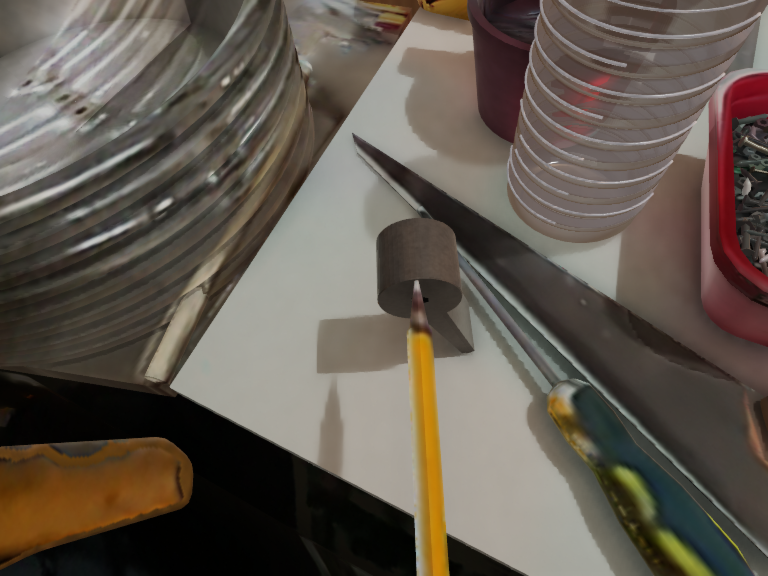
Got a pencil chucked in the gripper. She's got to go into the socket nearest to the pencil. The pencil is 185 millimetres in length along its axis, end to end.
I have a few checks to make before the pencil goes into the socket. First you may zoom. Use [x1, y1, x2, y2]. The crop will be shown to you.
[350, 200, 490, 340]
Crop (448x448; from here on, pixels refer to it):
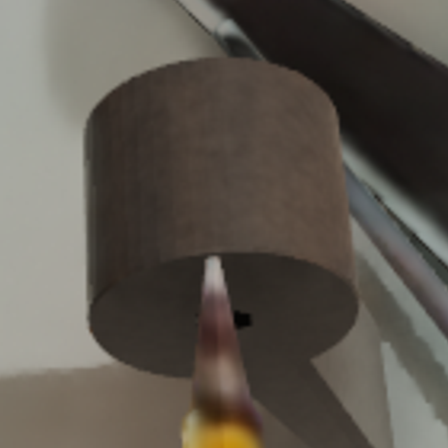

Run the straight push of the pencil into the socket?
No. Shift the pencil 20.6 mm further from the camera. Then guide it straight in.
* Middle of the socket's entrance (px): (223, 320)
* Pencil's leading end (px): (212, 259)
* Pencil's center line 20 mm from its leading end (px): (220, 396)
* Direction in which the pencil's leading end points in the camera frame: [-0.02, -0.87, 0.50]
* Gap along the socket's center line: 1.8 mm
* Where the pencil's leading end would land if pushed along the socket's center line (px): (211, 248)
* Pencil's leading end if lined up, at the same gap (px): (224, 331)
